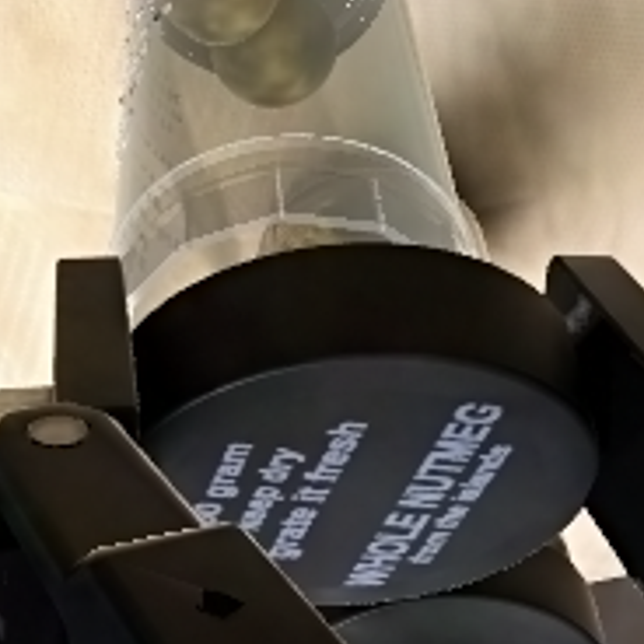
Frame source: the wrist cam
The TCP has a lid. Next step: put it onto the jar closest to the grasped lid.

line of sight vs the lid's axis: 57°
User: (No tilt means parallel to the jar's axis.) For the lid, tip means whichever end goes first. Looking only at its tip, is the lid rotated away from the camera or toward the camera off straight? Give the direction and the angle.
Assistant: Toward the camera, 12°
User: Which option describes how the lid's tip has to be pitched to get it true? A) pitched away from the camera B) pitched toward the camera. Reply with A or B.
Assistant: A
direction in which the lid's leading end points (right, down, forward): [0.00, -0.73, 0.69]
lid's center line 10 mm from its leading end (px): (349, 468)
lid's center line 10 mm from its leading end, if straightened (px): (347, 455)
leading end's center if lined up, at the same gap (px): (305, 433)
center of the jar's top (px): (298, 361)
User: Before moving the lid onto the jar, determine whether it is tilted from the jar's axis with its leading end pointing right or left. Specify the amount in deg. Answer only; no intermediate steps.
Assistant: 1° left
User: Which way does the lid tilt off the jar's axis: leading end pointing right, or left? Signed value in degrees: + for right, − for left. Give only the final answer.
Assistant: -1
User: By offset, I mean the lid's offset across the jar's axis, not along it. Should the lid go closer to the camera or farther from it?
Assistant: Farther
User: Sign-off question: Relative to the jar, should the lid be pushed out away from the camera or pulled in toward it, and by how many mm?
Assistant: Out away from the camera, 6.7 mm
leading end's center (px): (338, 387)
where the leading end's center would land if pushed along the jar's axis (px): (328, 315)
